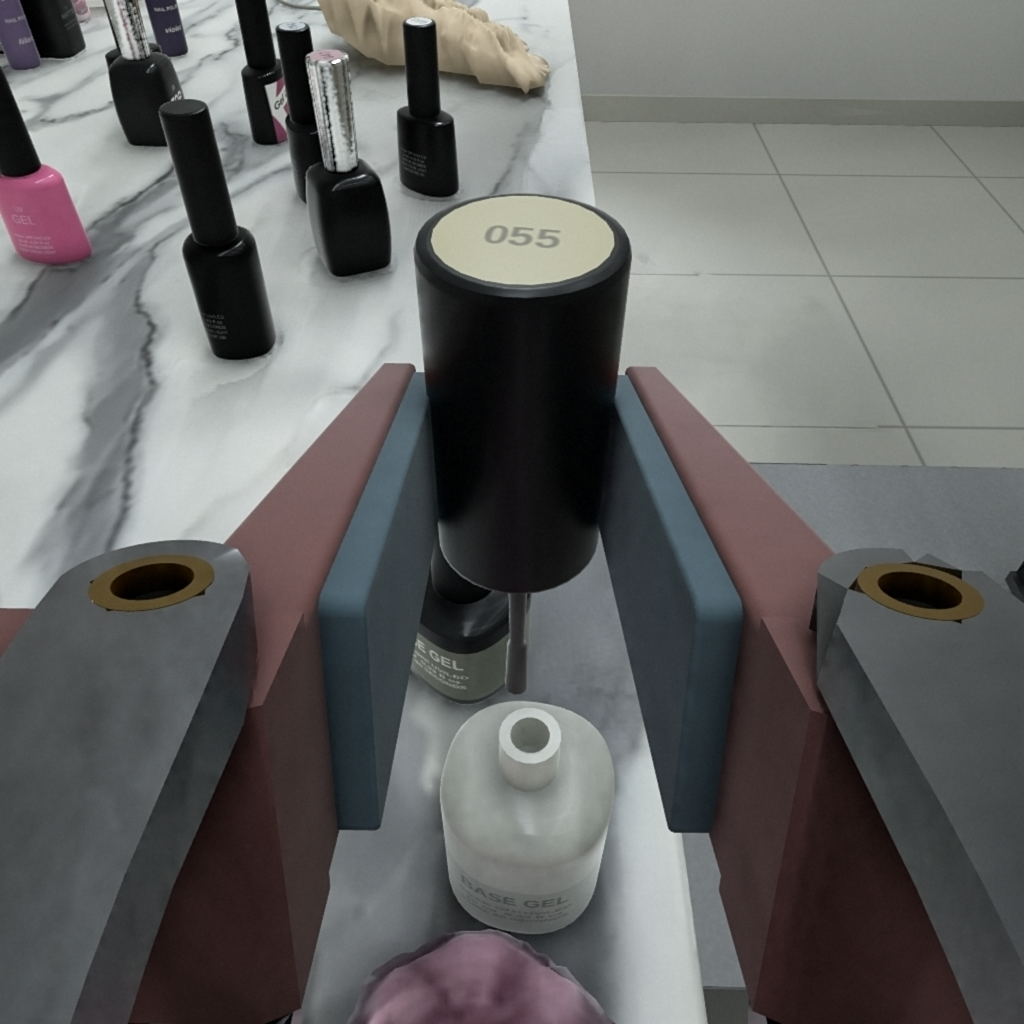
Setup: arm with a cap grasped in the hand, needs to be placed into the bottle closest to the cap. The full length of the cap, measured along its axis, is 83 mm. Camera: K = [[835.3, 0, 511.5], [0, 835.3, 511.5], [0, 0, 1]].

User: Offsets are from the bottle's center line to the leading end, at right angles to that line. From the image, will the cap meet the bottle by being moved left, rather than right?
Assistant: No

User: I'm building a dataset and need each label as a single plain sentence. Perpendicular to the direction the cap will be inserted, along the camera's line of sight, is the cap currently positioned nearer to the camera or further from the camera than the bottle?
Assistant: It is positioned further from the camera.

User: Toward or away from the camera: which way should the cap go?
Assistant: Toward the camera

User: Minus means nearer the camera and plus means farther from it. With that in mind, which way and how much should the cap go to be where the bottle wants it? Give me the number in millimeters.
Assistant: -3.2 mm
